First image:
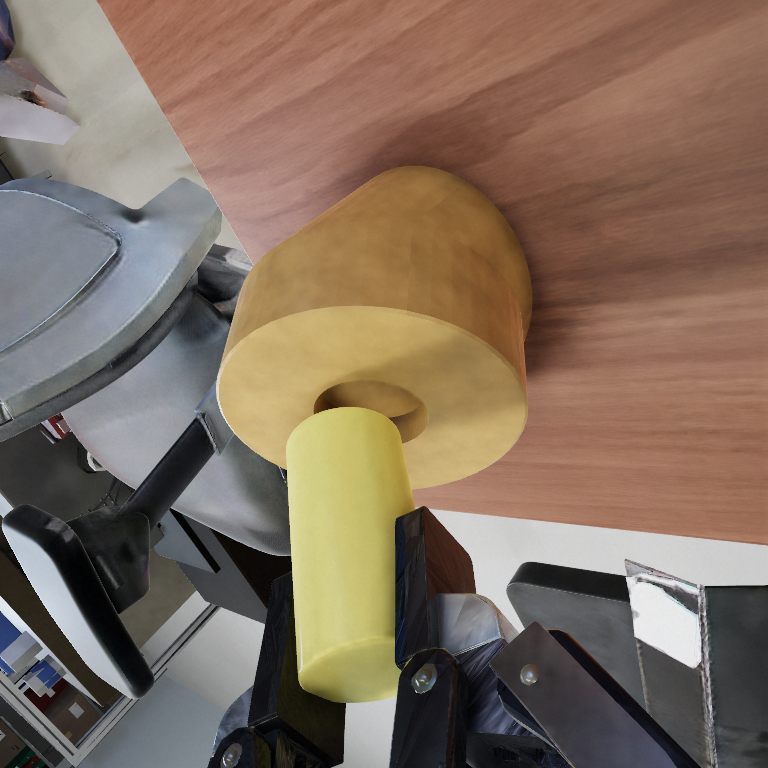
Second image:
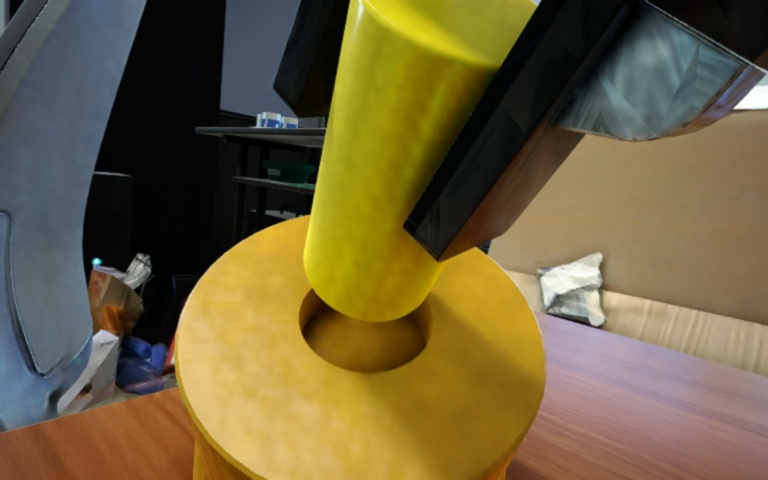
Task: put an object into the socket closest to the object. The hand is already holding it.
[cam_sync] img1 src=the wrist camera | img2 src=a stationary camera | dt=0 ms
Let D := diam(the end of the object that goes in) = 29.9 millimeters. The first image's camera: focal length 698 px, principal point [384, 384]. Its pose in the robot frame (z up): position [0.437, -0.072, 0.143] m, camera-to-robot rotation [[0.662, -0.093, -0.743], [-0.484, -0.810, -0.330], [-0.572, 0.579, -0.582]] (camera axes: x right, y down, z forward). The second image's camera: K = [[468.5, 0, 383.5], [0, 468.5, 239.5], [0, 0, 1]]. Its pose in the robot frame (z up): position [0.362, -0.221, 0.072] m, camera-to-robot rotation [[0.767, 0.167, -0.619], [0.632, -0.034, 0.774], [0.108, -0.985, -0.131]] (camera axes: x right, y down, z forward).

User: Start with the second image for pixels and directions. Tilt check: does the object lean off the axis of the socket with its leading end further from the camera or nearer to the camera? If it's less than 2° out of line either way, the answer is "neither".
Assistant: further
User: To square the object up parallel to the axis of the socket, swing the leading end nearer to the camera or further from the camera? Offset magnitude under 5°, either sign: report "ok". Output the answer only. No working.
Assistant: nearer
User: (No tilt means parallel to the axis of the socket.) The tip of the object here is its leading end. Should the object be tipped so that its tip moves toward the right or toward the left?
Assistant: Its tip should move toward the right.
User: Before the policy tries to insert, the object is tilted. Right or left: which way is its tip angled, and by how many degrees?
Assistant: Left, 10 degrees
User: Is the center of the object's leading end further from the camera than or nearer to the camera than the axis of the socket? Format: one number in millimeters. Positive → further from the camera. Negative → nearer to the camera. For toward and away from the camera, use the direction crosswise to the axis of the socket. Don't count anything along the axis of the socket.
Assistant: 6.3
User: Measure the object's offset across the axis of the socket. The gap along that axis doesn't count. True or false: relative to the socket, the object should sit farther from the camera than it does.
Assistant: False
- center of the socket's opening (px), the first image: [371, 415]
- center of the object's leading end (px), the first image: [343, 445]
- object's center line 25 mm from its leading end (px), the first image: [354, 526]
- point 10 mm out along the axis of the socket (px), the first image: [368, 447]
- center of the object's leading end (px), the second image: [368, 264]
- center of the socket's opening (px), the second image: [366, 315]
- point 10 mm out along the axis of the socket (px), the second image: [370, 285]
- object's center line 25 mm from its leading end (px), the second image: [398, 188]
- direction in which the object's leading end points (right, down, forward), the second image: [-0.25, 0.62, 0.75]
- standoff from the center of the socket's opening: 10.1 mm
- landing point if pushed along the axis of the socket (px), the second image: [365, 295]
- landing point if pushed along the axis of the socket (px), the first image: [347, 413]
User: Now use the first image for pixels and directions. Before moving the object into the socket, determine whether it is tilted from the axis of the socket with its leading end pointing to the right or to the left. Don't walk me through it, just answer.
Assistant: left
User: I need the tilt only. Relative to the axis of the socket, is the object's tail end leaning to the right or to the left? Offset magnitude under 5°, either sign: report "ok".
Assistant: right
